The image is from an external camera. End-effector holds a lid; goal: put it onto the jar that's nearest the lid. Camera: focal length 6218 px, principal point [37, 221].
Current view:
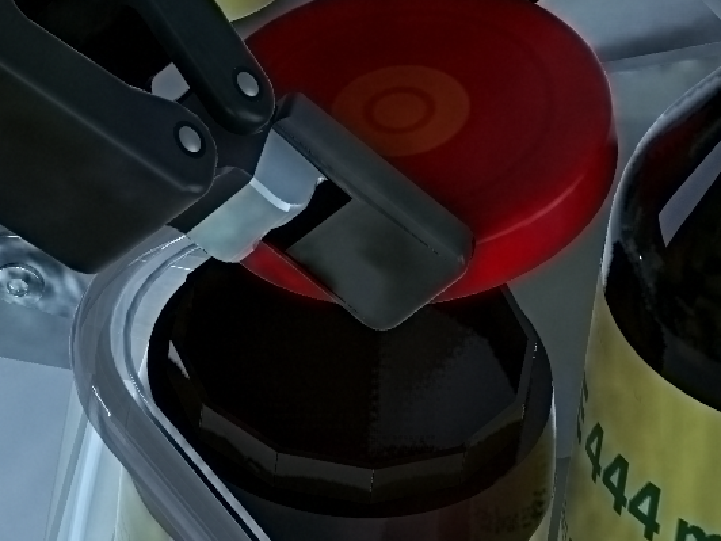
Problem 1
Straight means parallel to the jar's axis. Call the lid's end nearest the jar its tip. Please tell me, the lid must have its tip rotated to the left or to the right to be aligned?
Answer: To the left.

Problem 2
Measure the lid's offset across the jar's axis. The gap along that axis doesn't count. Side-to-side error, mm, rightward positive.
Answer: 3.9 mm

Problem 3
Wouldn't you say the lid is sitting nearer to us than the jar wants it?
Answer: Yes

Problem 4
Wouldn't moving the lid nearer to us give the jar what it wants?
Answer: No

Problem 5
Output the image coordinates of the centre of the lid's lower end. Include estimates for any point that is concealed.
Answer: [406, 165]

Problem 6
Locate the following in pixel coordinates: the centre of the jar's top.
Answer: [354, 337]

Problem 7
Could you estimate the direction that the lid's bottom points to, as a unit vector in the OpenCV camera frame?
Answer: [0.13, 0.74, 0.66]

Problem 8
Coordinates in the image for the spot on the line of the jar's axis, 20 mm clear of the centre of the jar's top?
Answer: [368, 243]

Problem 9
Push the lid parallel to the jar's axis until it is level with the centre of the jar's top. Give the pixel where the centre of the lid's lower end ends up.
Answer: [377, 352]

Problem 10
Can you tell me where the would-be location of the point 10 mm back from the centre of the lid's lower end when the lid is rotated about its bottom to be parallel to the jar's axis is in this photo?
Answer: [414, 115]

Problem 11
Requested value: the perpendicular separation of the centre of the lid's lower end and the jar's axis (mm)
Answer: 4.7
